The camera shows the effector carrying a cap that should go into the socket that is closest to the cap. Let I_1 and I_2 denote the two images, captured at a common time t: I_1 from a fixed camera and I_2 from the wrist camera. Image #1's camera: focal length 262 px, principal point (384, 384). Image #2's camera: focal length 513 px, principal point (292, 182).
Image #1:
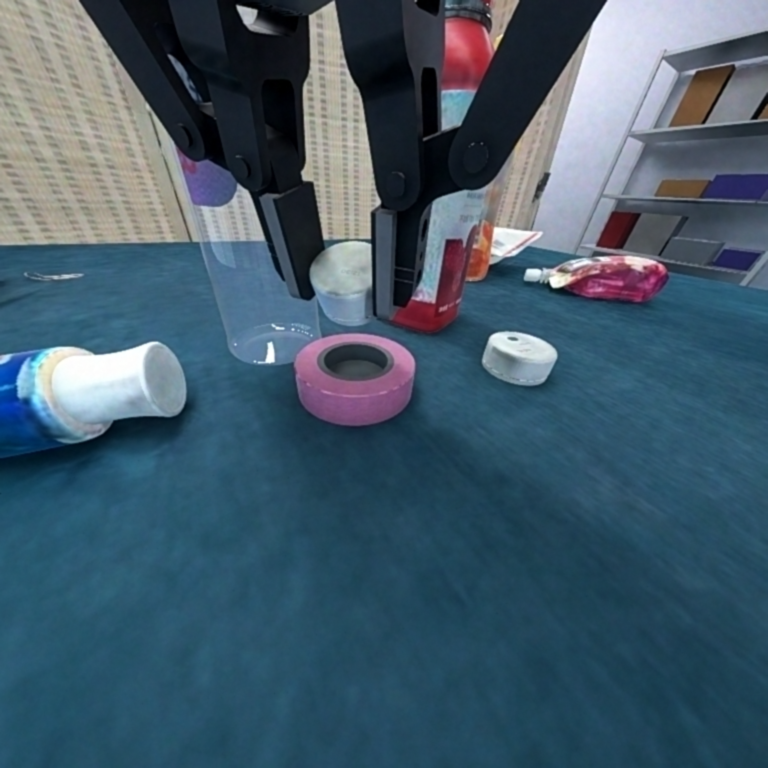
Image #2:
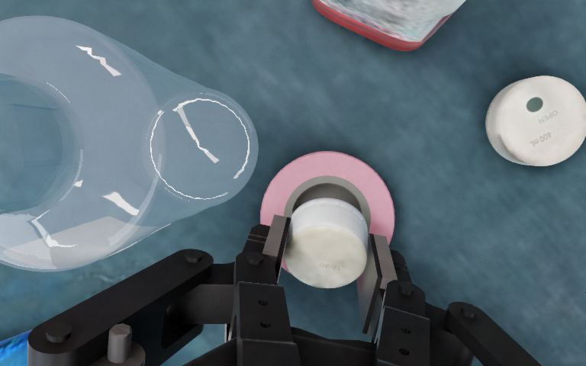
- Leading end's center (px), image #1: (356, 298)
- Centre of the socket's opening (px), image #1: (356, 359)
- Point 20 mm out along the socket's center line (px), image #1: (356, 322)
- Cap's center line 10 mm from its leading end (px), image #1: (351, 281)
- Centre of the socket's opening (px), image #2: (327, 219)
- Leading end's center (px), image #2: (327, 229)
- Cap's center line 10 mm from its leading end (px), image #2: (326, 245)
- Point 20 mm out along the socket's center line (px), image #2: (327, 226)
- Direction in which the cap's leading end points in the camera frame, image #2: [0.11, -0.55, 0.83]
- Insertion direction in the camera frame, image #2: [0.05, -0.08, 1.00]
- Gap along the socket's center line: 31.4 mm
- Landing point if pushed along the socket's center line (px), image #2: (326, 217)
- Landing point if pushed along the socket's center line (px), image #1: (356, 358)
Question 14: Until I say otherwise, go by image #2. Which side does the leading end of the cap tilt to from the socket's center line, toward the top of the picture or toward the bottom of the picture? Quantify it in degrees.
29 degrees up
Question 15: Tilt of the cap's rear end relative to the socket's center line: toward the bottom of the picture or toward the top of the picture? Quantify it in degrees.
29 degrees down
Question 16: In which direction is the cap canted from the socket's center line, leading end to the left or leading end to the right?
Right
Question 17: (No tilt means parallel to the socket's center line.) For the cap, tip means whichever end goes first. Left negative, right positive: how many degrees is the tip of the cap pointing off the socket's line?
4°
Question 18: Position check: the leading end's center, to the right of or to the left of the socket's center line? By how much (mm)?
0.1 mm left
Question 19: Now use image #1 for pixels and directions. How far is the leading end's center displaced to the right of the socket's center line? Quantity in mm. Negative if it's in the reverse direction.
0.0
